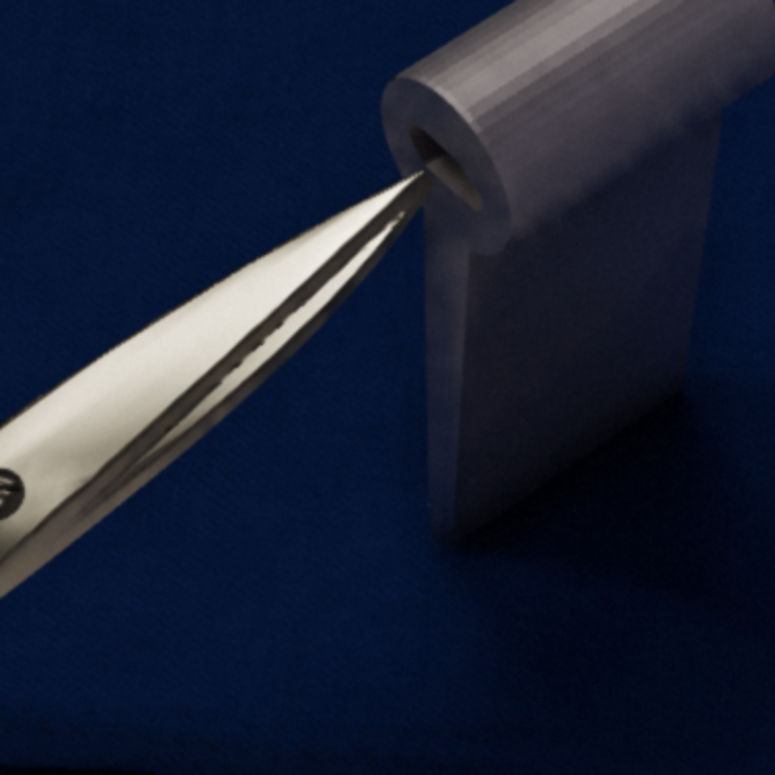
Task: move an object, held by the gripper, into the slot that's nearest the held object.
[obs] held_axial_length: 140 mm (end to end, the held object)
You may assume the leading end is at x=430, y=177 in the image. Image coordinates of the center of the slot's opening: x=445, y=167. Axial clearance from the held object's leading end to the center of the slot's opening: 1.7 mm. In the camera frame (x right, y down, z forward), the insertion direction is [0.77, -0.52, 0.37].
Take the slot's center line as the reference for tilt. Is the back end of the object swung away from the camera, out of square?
Yes

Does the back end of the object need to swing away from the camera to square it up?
No

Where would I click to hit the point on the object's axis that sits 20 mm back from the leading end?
x=251, y=316

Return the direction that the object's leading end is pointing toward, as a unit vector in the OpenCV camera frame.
[0.76, -0.60, 0.25]

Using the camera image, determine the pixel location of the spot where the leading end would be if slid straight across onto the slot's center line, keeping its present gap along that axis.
x=429, y=176

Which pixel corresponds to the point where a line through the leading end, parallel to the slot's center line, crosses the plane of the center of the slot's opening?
x=445, y=167
